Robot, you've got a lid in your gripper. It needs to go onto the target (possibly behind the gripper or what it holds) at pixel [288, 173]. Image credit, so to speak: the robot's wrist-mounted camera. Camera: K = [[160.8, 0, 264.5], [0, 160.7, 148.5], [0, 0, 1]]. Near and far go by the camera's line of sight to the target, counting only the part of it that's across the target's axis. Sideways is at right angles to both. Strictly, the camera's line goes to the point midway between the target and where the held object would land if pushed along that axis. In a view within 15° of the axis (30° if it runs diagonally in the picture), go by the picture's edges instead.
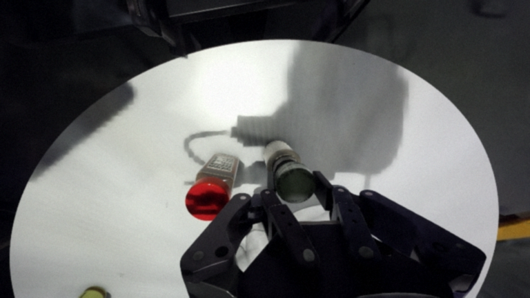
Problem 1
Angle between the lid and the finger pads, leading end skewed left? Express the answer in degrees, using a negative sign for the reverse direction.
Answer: 0

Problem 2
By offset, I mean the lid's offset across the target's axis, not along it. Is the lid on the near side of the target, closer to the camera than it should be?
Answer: Yes

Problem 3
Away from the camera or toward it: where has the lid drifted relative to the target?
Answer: Toward it
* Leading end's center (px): (293, 179)
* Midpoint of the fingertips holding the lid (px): (292, 178)
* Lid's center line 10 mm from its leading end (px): (295, 184)
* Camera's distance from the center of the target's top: 19.3 cm
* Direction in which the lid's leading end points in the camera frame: [-0.02, -0.30, 0.95]

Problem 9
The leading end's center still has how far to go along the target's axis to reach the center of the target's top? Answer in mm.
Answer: Unclear at this size: about 8 to 28 mm. A closer look would help.
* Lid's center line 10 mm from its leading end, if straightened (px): (295, 183)
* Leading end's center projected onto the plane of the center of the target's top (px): (288, 171)
